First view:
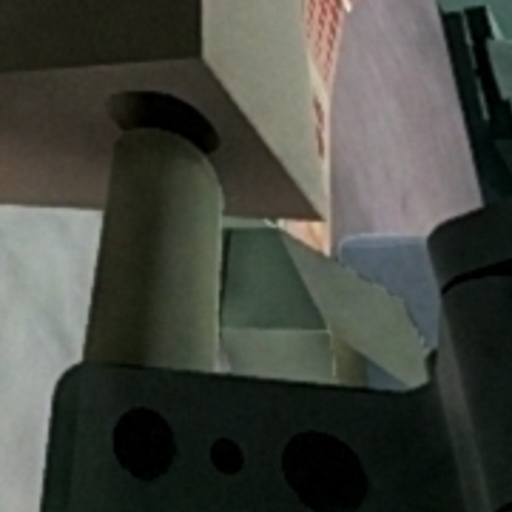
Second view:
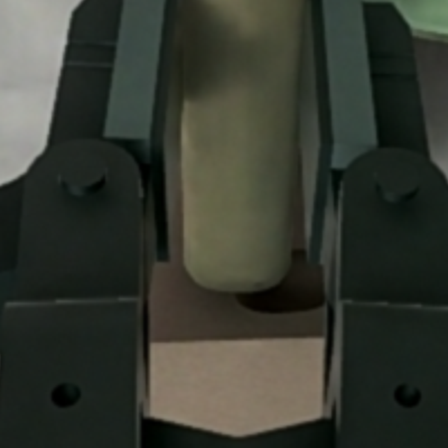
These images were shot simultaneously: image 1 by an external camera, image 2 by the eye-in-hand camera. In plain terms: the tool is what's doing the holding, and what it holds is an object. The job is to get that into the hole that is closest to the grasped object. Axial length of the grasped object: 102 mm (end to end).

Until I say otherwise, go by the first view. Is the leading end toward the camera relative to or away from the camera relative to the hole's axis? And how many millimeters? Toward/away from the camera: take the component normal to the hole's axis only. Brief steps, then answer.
The first view: leading end at [167, 161], hole at [161, 123]
The second view: leading end at [237, 264], hole at [287, 280]
Let g be the gap along the axis, d the offset away from the first view's camera, and s the offset to the right in the first view
s ≈ 0.9 mm
In the first view it looks 5.6 mm out along the axis: 0.87 g + 0.49 d = 5.6
In the second view it looks -8.2 mm across the axis (right is positive): -0.87 d - 0.5 s = -8.2
Solving: g = 1.4 mm, d = 8.9 mm
So: away, 8.9 mm
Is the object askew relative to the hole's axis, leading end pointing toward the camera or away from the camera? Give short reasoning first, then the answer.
Leading end at [167, 161]
20 mm back along its center line: [156, 280]
If it were straight, that would be at [165, 289]
The difference has a component of 5.7 px toward the camera
At about 2.7 px/mm, that's 5.7 / 2.7 = 2.1 mm
Its rear end leans asin(2.1 / 20) = 6° that way, so its leading end points away from the camera
So: away
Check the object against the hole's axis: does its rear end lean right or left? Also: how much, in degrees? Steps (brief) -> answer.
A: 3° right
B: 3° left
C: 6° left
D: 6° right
Leading end at [167, 161]
20 mm back along its center line: [156, 280]
If it were straight, that would be at [165, 289]
The difference has a component of 9.6 px left
At about 8.02 px/mm, that's 9.6 / 8.02 = 1.2 mm
Its rear end leans asin(1.2 / 20) = 3° that way, so its leading end points right
So: B
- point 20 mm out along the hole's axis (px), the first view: [159, 252]
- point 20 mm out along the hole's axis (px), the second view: [278, 197]
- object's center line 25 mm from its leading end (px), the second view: [240, 156]
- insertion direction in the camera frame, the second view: [0.02, 0.68, 0.73]
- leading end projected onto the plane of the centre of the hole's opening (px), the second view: [238, 270]
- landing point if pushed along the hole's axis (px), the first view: [167, 153]
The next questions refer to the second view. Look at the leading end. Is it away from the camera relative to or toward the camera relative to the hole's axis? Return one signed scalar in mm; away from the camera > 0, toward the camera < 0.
3.9
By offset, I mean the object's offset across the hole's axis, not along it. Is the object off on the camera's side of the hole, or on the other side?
the other side
